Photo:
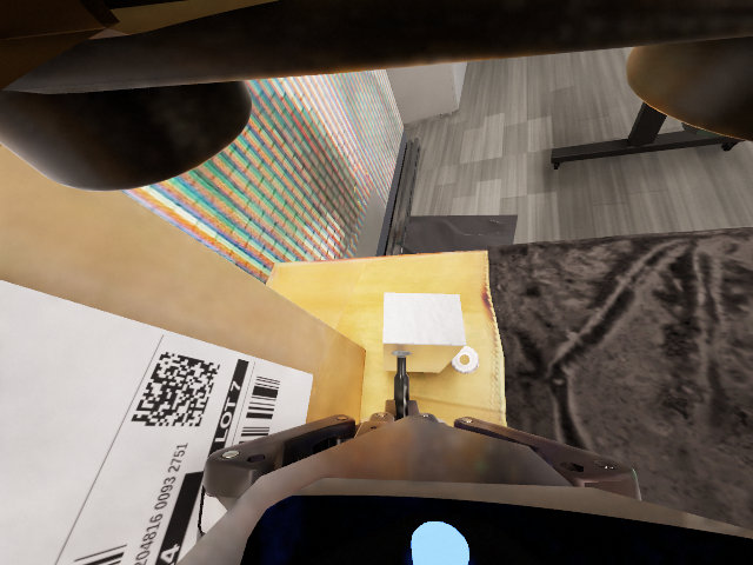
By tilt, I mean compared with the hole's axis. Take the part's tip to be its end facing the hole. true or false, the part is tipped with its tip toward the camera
true
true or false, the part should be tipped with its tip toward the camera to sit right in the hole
false
